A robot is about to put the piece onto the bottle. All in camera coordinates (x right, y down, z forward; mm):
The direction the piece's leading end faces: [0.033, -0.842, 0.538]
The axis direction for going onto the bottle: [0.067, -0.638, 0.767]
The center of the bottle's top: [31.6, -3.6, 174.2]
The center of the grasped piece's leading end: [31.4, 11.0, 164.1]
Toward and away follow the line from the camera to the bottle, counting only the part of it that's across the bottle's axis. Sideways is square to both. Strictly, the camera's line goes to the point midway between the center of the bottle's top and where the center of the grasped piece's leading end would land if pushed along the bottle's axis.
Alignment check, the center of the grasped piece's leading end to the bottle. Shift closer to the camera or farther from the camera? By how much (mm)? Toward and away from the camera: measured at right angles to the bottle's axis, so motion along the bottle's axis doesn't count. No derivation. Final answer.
4.9 mm closer
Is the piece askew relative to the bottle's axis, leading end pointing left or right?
Right
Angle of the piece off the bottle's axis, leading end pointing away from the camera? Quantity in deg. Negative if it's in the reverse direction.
-17.7
